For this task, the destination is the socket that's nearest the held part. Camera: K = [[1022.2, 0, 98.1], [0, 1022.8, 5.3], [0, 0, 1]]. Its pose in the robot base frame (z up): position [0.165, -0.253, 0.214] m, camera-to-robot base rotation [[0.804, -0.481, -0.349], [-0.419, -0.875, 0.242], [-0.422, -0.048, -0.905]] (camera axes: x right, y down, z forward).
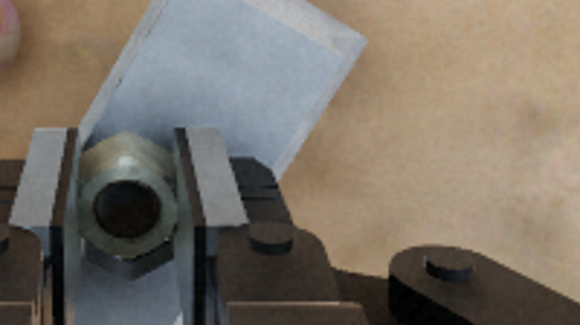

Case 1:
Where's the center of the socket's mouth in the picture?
(129, 231)
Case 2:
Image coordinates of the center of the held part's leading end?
(126, 178)
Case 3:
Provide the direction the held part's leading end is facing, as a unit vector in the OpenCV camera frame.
[0.02, -0.28, 0.96]
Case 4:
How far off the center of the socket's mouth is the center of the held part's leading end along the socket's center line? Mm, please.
3.9 mm
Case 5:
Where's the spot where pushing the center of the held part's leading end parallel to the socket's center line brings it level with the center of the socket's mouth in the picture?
(126, 168)
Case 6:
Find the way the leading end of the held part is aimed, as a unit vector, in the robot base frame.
[-0.19, 0.47, -0.86]
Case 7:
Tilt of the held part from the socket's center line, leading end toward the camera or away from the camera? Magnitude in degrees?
Toward, 4°
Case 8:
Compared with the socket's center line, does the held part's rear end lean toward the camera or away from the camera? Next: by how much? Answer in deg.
Away, 4°
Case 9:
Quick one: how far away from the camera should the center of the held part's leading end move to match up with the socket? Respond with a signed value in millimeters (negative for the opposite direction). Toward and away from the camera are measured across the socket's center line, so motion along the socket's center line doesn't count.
10.8
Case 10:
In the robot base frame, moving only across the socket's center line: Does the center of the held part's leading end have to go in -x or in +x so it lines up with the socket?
-x
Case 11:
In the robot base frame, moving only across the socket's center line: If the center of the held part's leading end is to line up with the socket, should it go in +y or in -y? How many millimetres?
-y, 8.9 mm
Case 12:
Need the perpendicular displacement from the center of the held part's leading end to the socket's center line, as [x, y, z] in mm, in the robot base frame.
[-5.3, -8.9, -2.9]
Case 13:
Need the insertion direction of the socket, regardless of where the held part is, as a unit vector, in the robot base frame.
[-0.22, 0.42, -0.88]
